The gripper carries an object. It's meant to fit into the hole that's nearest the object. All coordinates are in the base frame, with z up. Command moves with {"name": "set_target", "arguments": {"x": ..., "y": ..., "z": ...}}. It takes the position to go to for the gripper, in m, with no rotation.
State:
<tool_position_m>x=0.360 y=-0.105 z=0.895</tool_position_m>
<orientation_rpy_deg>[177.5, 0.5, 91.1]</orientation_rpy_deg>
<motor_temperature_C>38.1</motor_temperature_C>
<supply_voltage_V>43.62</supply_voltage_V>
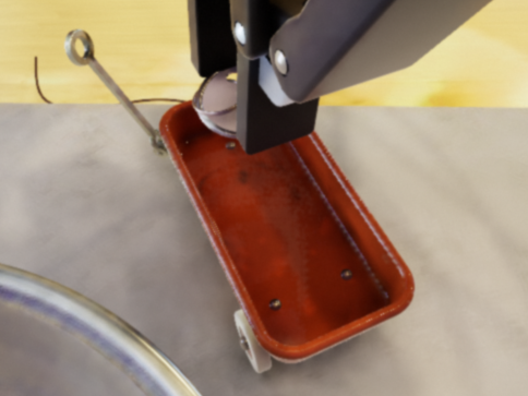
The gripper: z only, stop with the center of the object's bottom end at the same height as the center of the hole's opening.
{"name": "set_target", "arguments": {"x": 0.360, "y": -0.105, "z": 0.867}}
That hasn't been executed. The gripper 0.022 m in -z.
{"name": "set_target", "arguments": {"x": 0.360, "y": -0.105, "z": 0.873}}
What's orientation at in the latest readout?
[177.5, 0.5, 91.1]
